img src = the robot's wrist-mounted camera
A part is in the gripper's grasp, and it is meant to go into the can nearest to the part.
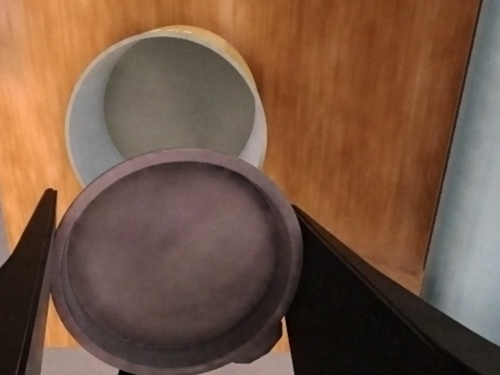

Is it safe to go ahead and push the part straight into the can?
Not yet. Swing the part's tail end 13° left and 4° away from the camera, pivoting on its leading end. Shift the part 12.1 mm left and 22.0 mm towards the camera. Then slide it straight in.
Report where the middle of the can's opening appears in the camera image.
(164, 141)
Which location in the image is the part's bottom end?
(174, 257)
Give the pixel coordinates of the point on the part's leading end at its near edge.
(203, 154)
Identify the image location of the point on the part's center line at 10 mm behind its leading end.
(179, 274)
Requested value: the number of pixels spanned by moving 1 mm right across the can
3.2
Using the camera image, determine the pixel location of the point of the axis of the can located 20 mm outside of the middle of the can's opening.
(156, 159)
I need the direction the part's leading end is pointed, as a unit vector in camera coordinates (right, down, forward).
[-0.13, -0.42, 0.90]
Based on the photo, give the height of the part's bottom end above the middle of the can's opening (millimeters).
31.6 mm
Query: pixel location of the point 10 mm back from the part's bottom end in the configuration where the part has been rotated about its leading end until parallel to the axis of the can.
(170, 274)
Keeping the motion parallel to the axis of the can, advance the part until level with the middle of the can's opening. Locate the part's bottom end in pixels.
(182, 214)
